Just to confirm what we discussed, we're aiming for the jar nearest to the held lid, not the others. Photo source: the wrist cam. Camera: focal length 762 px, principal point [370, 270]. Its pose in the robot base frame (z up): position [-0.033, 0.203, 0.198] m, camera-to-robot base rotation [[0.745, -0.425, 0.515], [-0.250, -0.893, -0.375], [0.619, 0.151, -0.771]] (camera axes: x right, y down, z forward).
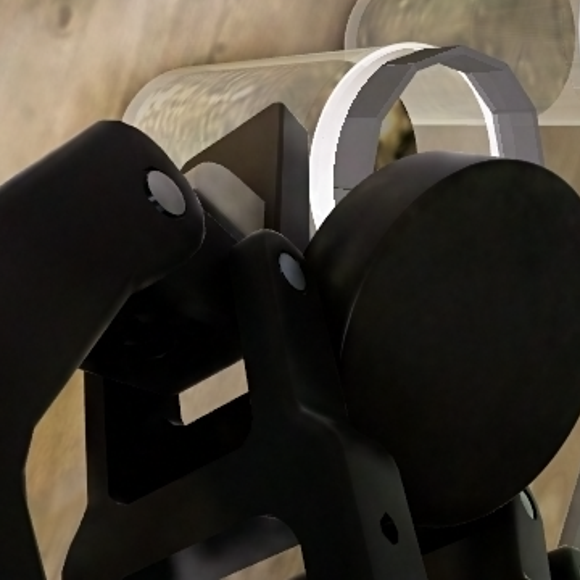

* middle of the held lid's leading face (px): [428, 324]
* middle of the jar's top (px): [464, 178]
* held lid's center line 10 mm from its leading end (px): [476, 343]
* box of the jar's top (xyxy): [364, 47, 545, 302]
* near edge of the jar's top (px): [367, 153]
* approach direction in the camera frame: [-0.62, -0.15, 0.77]
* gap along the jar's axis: 15 mm
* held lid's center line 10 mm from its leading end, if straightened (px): [478, 339]
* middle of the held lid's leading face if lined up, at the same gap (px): [533, 184]
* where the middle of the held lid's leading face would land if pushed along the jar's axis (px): [363, 305]
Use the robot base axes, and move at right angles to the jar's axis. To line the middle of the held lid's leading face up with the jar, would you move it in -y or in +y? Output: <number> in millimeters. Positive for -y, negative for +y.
-11
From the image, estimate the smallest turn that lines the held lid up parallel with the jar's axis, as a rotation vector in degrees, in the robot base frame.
[-2, 3, 0]
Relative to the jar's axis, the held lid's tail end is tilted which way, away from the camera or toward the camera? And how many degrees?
toward, 1°
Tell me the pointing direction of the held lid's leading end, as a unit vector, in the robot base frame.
[0.04, 0.03, -1.00]
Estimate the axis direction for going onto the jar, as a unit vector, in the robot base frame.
[0.00, 0.00, -1.00]
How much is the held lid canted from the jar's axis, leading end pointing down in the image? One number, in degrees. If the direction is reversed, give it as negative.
-3
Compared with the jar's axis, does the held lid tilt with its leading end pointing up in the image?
yes
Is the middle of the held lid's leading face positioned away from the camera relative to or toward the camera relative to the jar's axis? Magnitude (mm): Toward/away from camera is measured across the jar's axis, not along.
toward, 17 mm
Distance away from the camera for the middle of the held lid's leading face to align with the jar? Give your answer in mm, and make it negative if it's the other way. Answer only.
17
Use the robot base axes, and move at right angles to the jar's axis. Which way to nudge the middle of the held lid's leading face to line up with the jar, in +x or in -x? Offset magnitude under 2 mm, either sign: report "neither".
+x
